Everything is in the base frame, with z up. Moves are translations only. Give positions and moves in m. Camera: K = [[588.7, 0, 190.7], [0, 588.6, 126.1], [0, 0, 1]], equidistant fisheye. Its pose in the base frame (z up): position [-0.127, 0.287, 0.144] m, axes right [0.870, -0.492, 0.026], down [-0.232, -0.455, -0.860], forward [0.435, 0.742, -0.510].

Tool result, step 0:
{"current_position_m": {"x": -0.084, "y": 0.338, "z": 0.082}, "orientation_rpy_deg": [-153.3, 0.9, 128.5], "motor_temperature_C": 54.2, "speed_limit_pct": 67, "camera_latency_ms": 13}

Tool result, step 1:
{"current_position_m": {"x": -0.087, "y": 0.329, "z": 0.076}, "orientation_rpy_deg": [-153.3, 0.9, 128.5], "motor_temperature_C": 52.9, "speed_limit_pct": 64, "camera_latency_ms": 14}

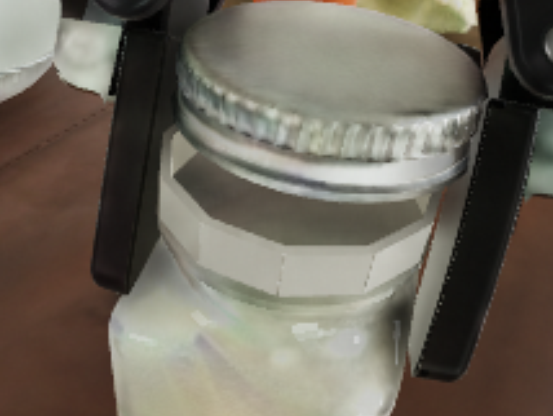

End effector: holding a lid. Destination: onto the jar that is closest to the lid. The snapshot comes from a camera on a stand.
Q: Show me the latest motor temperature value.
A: 52.9 C
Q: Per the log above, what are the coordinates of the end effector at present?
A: {"x": -0.087, "y": 0.329, "z": 0.076}
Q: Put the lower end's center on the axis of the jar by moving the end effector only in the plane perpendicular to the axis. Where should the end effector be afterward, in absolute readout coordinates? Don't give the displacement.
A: {"x": -0.095, "y": 0.324, "z": 0.076}
